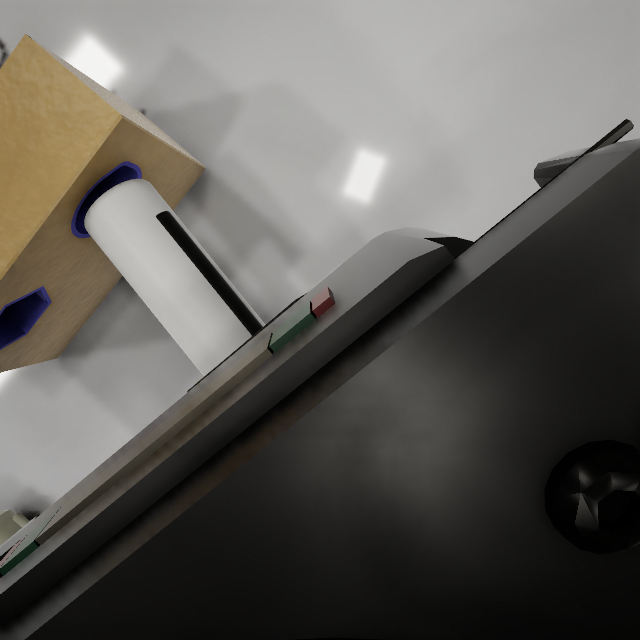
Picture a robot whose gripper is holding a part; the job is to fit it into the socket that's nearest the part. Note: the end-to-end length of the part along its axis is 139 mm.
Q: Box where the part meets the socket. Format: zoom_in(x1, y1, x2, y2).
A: zoom_in(0, 130, 320, 450)
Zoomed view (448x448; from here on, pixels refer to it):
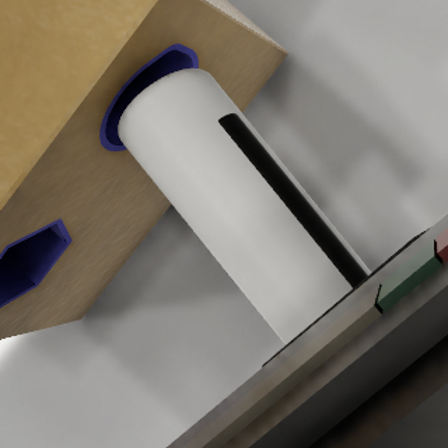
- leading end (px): (160,100)
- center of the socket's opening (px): (151,98)
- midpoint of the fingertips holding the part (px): (438,420)
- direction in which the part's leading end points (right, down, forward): [-0.63, -0.77, 0.03]
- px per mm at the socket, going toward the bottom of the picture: 6.3
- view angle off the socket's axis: 66.5 degrees
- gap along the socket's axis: 3 mm
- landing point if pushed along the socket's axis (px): (147,88)
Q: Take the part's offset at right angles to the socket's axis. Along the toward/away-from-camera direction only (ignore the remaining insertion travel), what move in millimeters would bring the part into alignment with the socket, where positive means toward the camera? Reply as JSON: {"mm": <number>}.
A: {"mm": -4}
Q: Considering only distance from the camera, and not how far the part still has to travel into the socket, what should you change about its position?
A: Move it farther from the camera
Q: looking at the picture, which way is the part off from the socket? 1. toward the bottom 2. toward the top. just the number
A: 2
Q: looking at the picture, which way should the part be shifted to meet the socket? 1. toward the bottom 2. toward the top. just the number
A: 1
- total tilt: 10.4 degrees
